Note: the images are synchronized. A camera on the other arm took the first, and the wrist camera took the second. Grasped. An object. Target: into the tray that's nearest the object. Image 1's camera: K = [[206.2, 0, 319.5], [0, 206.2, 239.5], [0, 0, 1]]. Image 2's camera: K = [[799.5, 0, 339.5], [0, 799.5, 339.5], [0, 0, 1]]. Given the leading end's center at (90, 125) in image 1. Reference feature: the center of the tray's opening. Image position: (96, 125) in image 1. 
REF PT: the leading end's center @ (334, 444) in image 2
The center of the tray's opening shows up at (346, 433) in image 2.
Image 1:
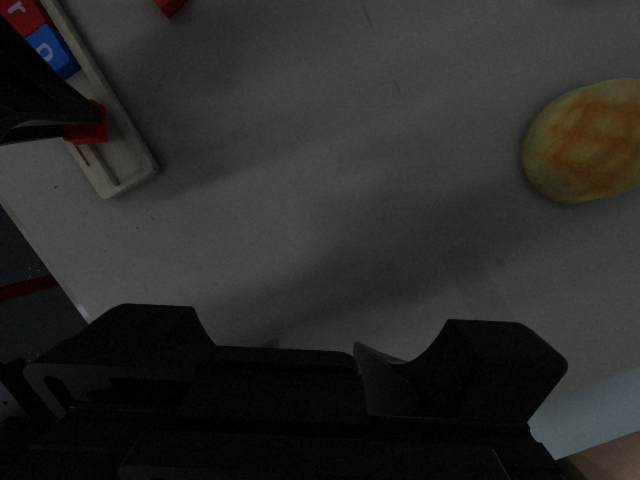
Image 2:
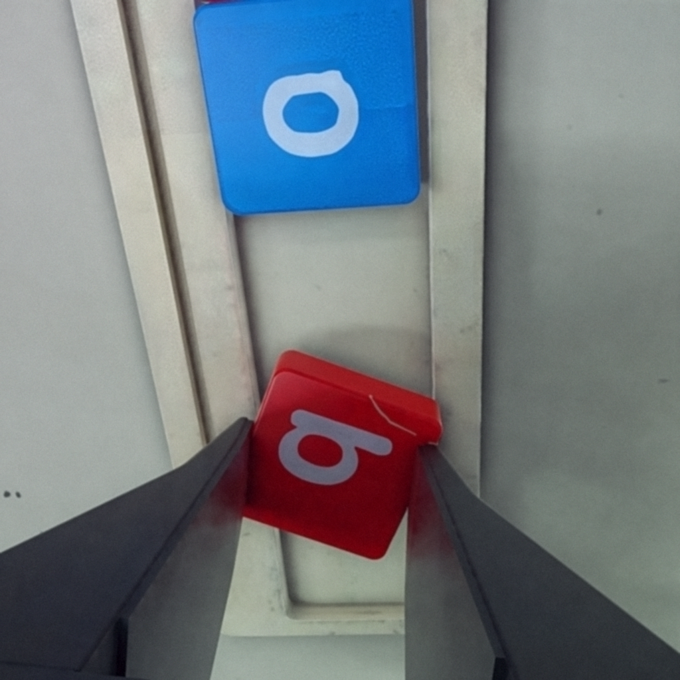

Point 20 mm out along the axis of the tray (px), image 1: (69, 116)
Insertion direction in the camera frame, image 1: [0.02, -0.16, 0.99]
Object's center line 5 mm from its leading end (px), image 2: (333, 457)
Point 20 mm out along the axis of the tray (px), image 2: (341, 502)
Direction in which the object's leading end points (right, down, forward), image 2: [0.04, -0.37, 0.93]
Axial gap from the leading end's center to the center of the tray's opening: 3.3 mm
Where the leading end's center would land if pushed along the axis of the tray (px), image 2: (335, 434)
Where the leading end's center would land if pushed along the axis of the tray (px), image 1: (94, 127)
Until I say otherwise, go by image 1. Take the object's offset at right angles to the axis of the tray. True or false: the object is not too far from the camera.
False
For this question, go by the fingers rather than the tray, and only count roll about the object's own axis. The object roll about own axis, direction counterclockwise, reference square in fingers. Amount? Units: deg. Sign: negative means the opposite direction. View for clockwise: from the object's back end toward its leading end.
-15
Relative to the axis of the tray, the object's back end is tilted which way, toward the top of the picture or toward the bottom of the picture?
Up
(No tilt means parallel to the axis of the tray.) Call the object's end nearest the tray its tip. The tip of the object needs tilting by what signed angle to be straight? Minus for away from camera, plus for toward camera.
-5°
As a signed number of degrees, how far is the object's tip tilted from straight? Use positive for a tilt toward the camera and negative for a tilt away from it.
+5°
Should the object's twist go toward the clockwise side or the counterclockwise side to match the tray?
counterclockwise
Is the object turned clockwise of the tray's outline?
Yes.
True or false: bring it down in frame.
False
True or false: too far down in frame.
True
